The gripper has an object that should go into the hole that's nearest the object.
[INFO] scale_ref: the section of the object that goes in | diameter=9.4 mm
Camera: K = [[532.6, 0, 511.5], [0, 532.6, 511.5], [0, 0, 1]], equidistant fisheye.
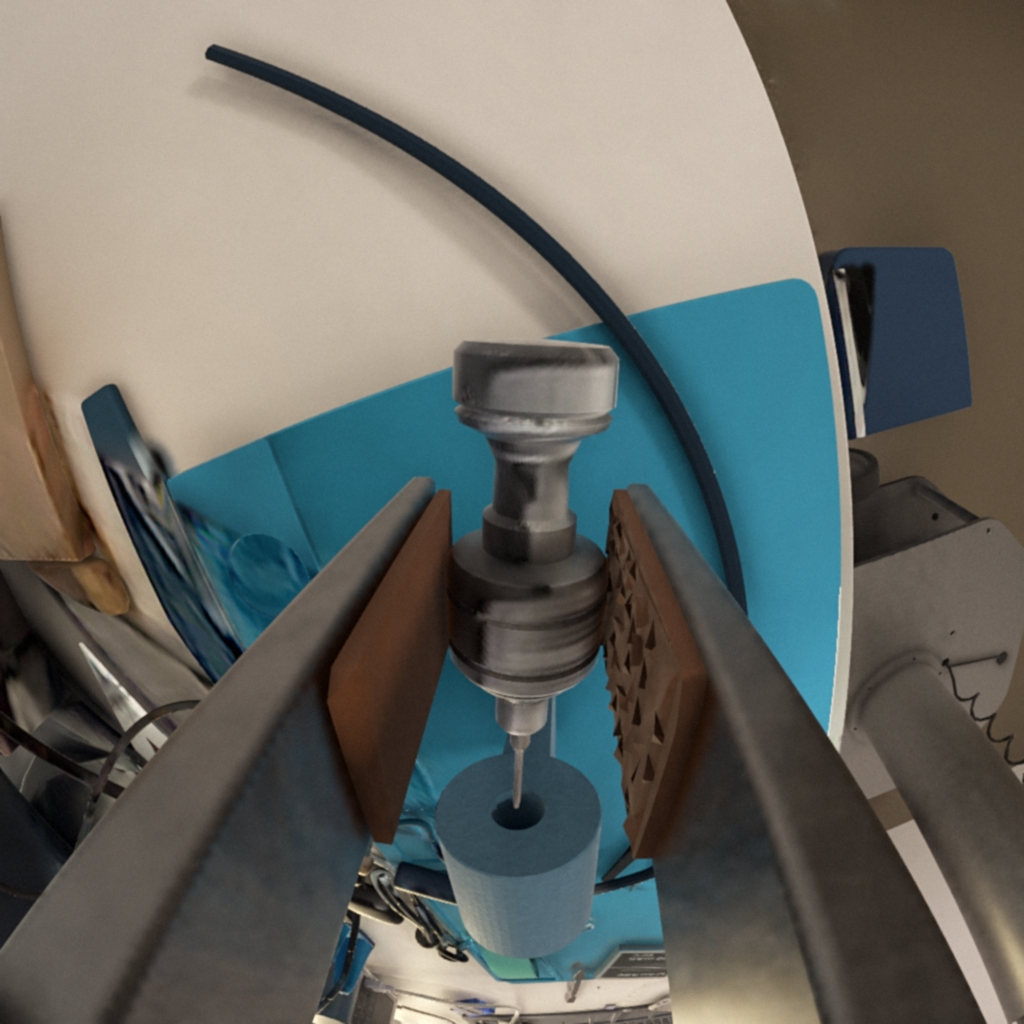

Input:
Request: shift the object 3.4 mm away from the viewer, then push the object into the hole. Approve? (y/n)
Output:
No. Swing the object's tail end 5° to the left, pivoting on its leading end. Then make that move, and push it straight in.
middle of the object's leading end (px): (516, 807)
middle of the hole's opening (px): (517, 809)
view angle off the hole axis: 38°
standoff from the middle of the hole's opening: 5.1 mm
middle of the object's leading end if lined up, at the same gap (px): (516, 795)
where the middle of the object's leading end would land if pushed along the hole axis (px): (517, 820)
